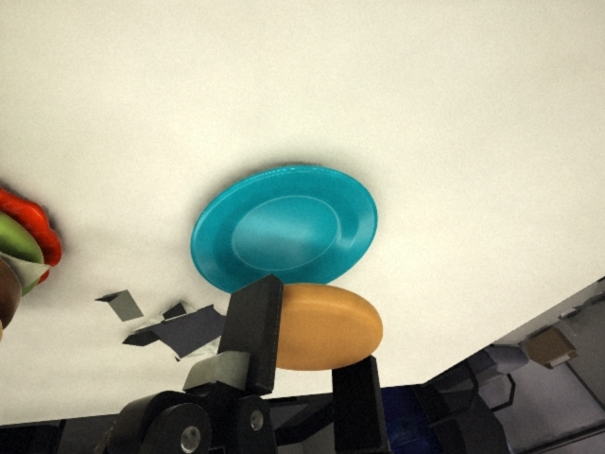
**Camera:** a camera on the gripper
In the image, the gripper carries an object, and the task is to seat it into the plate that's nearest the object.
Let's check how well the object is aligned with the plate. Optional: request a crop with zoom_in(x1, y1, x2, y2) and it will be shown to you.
zoom_in(120, 120, 440, 440)
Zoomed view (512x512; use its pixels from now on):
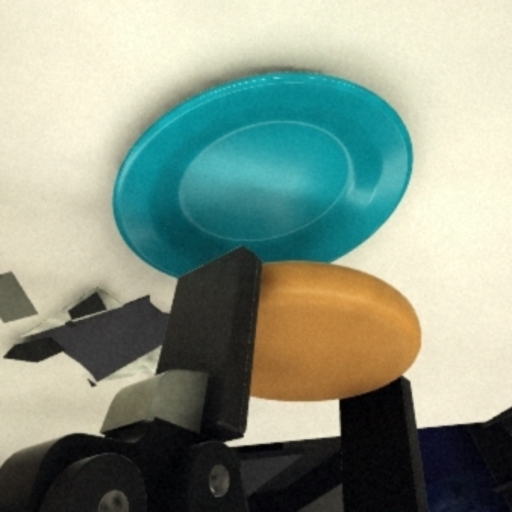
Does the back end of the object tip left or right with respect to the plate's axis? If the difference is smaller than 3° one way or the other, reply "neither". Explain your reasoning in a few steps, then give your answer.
Leading end at (298, 323)
10 mm back along its center line: (298, 358)
If it were straight, that would be at (307, 357)
The difference has a component of 9.2 px left
At about 3.75 px/mm, that's 9.2 / 3.75 = 2.5 mm
Its back end leans asin(2.5 / 10) = 14° that way, so its leading end points right
Answer: left
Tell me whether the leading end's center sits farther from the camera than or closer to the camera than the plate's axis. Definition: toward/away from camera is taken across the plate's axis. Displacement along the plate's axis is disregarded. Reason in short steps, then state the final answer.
Leading end at (298, 323), plate at (271, 202)
Gap along the axis ≈ 42.5 mm
Pushed straight in, it lands at (268, 210)
Its miss has a component of 7.2 px farther from the camera
Scale that way ≈ 1.88 px/mm
Offset = 7.2 / 1.88 = 3.8 mm
Answer: farther
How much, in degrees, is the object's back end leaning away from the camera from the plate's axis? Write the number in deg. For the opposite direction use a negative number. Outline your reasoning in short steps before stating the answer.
Leading end at (298, 323)
10 mm back along its center line: (298, 358)
If it were straight, that would be at (307, 357)
The difference has a component of 0.9 px closer to the camera
At about 1.5 px/mm, that's 0.9 / 1.5 = 0.6 mm
Its back end leans asin(0.6 / 10) = 3° that way, so its leading end points farther from the camera
Answer: -3
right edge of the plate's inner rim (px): (400, 166)
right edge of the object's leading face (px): (414, 317)
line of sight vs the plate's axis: 50°
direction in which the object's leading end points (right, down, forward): [0.02, -0.70, 0.72]
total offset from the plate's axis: 4.2 mm
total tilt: 15°
